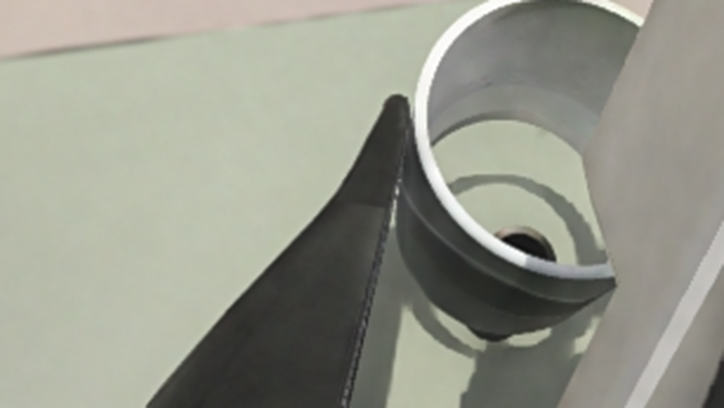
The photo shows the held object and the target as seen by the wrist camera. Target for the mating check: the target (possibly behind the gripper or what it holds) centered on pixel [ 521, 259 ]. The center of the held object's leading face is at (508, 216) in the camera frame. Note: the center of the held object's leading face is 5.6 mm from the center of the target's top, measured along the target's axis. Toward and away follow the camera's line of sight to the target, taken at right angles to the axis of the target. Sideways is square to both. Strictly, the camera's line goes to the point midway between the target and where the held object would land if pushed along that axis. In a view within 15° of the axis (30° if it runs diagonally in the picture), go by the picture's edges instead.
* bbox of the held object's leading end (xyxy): [394, 113, 615, 334]
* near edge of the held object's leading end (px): (451, 318)
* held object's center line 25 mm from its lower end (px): (530, 181)
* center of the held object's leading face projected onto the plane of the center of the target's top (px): (503, 225)
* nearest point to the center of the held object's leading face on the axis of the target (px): (526, 250)
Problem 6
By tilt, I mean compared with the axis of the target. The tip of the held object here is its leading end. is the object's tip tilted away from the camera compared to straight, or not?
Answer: yes
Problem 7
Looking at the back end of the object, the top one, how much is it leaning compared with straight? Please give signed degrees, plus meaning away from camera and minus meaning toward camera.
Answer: -7.8°
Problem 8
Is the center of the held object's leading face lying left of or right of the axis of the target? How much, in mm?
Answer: 8 mm left
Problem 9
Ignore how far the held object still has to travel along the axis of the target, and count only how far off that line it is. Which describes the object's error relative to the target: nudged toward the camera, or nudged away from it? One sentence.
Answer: It's nudged away from the camera.
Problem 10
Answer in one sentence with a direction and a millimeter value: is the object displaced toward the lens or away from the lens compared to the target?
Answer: It is displaced 6 mm away from the lens.
